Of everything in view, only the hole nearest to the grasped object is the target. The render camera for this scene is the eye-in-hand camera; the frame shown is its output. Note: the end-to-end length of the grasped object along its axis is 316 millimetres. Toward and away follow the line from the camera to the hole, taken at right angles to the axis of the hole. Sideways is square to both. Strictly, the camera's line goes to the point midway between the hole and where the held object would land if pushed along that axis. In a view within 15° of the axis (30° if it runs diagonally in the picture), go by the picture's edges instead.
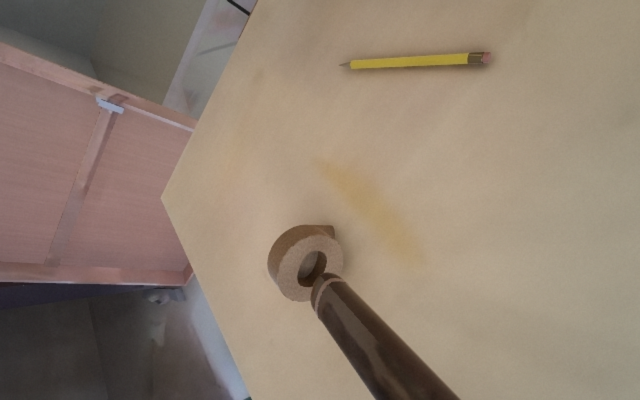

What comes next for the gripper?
Swing the grasped object's back end 9° away from the viewer, pivoting on its leading end. Shift the grasped object 4.5 mm to the right. Then push it straight in.
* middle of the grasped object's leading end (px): (323, 289)
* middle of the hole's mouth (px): (312, 269)
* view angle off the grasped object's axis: 35°
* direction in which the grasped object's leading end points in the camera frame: [-0.37, -0.19, 0.91]
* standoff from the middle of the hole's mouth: 25.9 mm
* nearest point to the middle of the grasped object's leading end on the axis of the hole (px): (328, 285)
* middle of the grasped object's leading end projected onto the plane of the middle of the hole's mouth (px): (308, 273)
